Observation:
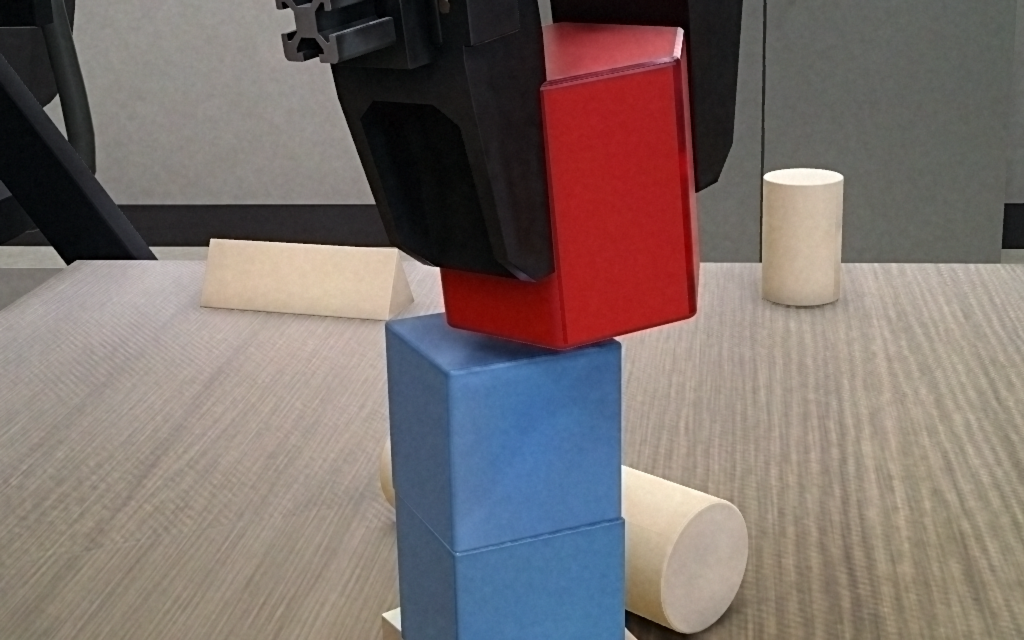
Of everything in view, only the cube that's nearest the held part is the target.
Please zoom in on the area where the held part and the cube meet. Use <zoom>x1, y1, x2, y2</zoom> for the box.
<zoom>320, 0, 920, 600</zoom>
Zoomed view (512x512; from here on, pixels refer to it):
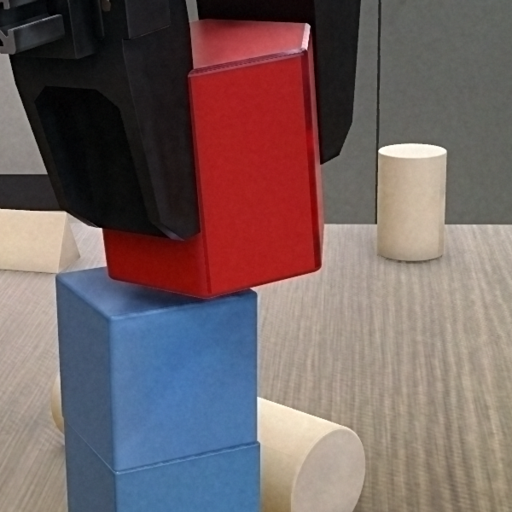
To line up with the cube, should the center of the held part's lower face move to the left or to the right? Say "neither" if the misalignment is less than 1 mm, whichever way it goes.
left
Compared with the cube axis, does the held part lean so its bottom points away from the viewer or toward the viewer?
away
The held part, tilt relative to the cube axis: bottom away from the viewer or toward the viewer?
away
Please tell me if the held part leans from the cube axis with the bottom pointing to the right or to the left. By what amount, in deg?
4 deg right
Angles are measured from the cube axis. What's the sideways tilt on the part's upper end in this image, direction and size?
Left, 4°
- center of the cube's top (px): x=153, y=281
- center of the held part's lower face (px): x=219, y=253
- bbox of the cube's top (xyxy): [52, 251, 260, 316]
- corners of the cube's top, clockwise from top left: x=52, y=273, x=192, y=251, x=260, y=289, x=108, y=316
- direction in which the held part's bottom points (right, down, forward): [0.10, 0.93, 0.37]
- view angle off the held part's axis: 69 deg
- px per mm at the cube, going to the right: 5.2
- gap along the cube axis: 6 mm
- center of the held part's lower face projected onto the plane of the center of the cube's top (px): x=220, y=281
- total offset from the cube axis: 13 mm
